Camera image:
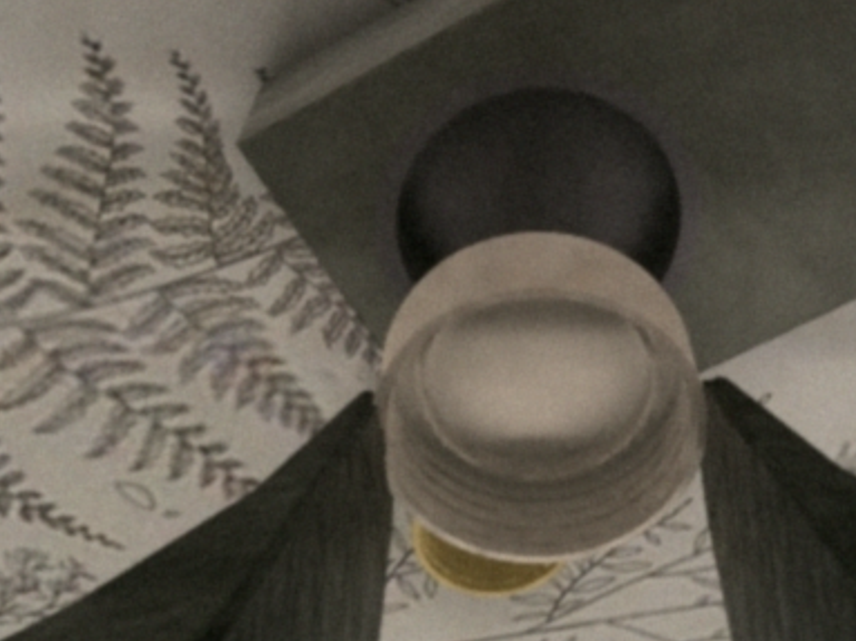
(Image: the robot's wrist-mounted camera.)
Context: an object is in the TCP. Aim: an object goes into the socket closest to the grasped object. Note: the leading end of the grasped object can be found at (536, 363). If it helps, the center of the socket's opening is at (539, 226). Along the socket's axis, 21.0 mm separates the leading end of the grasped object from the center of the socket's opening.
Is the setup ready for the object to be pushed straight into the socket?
No. Swing the object's tail end 3° right, pivoting on its leading end. Move the object 3.5 mm right and 9.7 mm towards the camera. Then slide it straight in.

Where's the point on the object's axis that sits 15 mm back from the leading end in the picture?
(539, 429)

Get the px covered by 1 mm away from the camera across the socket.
6.4

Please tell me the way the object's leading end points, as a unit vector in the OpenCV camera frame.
[-0.02, -0.52, 0.86]

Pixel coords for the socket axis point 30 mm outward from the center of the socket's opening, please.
(559, 329)

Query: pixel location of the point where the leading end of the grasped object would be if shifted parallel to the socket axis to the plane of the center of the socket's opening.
(526, 289)
